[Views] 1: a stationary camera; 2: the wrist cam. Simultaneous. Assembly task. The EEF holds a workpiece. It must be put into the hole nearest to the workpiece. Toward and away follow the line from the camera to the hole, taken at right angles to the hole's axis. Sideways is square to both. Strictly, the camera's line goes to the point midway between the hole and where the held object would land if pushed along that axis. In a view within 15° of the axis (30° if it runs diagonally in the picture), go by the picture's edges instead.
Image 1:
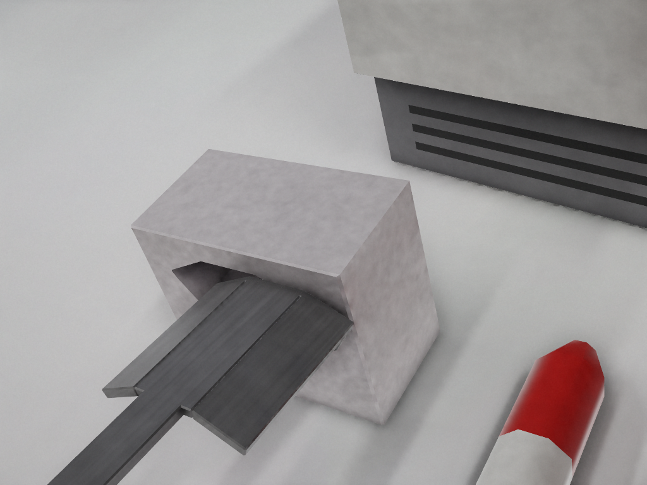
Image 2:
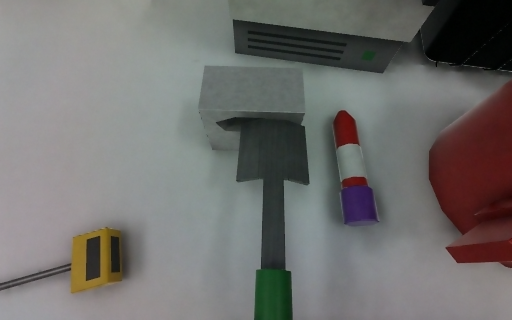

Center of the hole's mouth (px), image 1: (237, 292)
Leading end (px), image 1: (283, 306)
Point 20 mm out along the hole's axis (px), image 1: (186, 354)
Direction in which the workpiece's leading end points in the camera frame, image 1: [0.54, -0.54, 0.65]
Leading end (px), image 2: (272, 126)
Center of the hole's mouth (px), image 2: (249, 125)
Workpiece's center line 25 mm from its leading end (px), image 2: (272, 162)
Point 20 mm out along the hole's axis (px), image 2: (247, 154)
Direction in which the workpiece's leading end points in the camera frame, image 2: [0.04, -0.85, 0.52]
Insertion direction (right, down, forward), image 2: [0.03, -0.91, 0.41]
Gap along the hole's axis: 1.2 mm
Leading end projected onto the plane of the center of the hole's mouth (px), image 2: (272, 124)
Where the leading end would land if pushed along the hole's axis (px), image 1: (286, 302)
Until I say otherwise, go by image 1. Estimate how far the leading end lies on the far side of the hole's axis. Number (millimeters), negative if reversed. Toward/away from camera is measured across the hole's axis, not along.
-10.2
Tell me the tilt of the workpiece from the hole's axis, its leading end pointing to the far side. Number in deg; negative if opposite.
+5
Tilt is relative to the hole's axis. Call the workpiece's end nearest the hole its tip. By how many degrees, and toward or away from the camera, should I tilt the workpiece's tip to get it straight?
5 degrees, toward the camera.
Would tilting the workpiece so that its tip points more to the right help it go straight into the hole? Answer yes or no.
no
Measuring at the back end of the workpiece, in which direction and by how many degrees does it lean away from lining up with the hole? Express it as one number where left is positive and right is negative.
+5°
